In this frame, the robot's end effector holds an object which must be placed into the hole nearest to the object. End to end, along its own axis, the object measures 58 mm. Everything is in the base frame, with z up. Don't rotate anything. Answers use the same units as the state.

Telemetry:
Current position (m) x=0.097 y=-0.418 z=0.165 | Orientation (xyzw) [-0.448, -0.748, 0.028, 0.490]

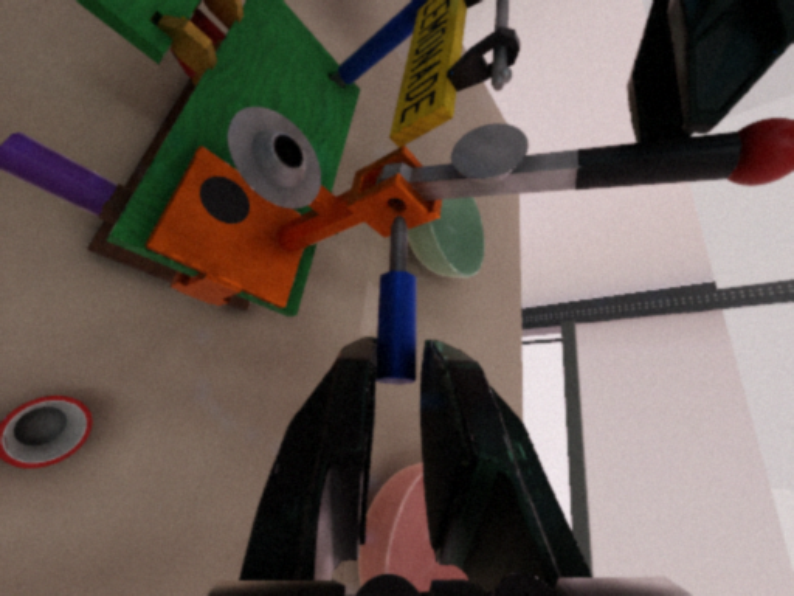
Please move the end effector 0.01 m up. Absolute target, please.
x=0.097 y=-0.418 z=0.175
